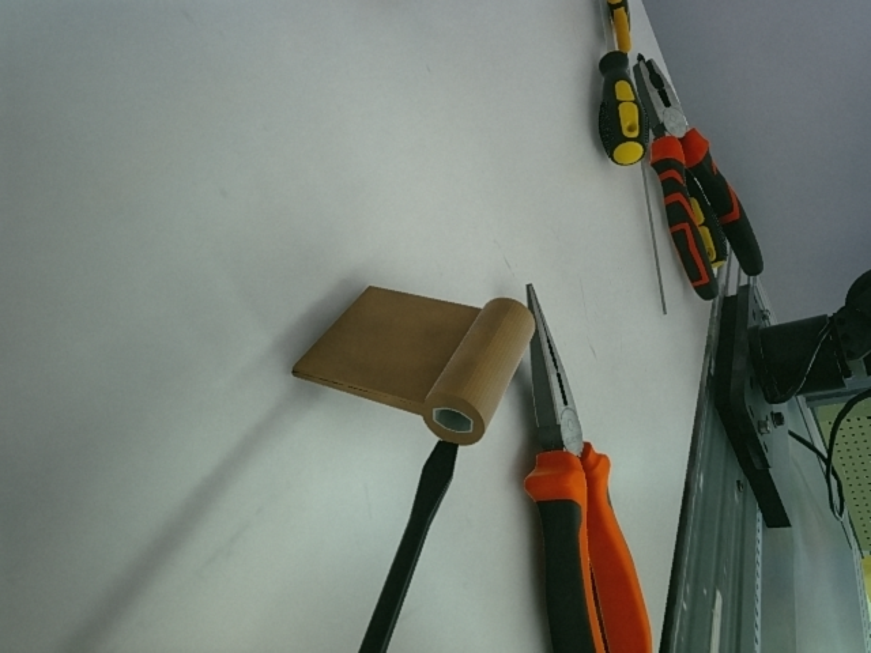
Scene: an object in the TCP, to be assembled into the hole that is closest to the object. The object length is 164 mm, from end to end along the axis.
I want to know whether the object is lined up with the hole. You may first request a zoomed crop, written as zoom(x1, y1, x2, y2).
zoom(360, 370, 520, 530)
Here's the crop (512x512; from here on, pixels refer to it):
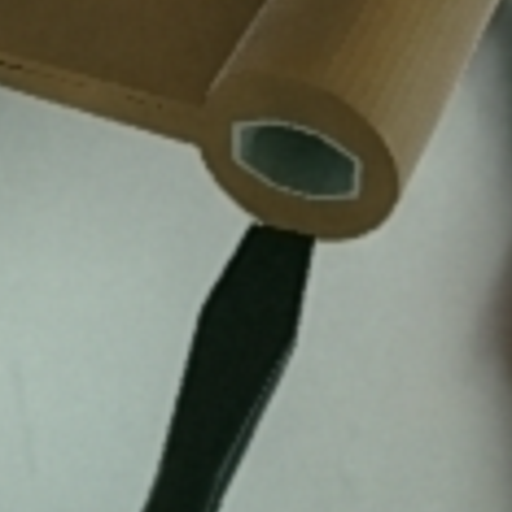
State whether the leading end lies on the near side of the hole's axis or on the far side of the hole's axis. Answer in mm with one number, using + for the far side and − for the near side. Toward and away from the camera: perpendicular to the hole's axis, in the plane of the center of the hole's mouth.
2
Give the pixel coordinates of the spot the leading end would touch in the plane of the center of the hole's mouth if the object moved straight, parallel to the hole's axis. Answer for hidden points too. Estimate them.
(309, 184)
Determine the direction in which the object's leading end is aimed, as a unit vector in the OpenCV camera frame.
[0.28, -0.59, 0.75]
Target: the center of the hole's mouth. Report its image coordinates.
(295, 160)
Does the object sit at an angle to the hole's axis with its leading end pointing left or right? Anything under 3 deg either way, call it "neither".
Left
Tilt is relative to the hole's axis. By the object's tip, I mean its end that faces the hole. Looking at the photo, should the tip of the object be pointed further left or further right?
It should be pointed further right.
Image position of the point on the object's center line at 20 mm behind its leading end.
(199, 460)
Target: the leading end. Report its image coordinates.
(282, 232)
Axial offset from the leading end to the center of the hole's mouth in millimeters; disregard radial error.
5 mm
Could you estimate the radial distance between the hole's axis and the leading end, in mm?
2 mm
